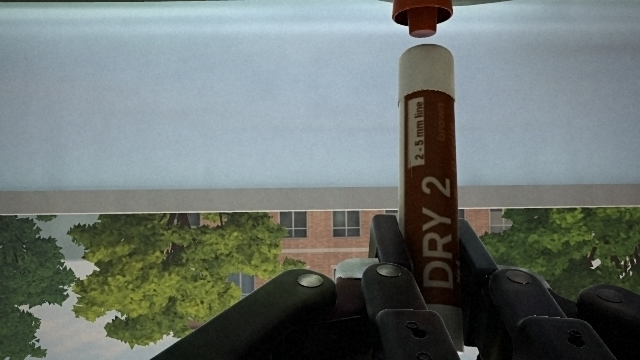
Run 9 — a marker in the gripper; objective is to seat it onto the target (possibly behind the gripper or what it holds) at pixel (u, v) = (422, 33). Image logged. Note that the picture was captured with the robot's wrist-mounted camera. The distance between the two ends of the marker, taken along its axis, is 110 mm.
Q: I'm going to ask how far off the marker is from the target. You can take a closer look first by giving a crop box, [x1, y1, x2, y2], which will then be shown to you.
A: [350, 20, 490, 160]
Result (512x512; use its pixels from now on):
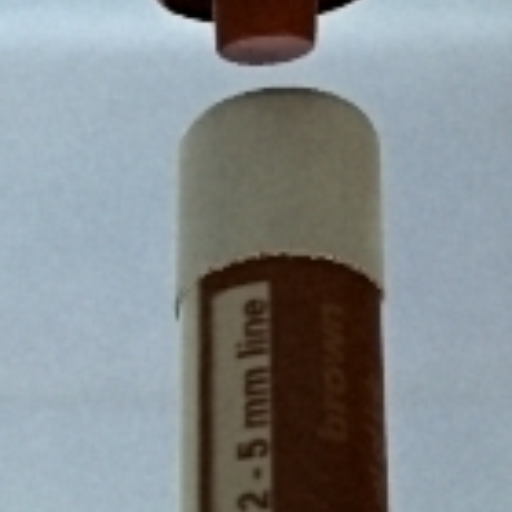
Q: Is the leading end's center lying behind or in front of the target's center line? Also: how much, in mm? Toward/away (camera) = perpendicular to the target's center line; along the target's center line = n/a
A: 7 mm behind
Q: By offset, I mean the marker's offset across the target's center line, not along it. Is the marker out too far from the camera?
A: Yes
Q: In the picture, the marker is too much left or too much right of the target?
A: Too much right
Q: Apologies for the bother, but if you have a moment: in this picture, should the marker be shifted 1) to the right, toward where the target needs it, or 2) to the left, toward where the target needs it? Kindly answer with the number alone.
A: 2
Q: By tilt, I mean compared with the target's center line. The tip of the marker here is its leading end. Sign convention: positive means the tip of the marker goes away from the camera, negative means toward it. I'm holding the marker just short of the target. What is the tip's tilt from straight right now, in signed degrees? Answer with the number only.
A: 19
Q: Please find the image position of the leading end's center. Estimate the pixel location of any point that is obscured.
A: [276, 143]
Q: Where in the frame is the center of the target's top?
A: [266, 51]
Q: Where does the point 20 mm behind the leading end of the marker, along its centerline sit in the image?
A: [281, 341]
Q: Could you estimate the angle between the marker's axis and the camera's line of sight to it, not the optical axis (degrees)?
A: 55
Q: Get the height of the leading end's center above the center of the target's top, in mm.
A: 6
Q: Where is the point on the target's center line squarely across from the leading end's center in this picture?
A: [268, 122]
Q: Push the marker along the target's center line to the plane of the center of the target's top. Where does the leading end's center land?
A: [274, 74]
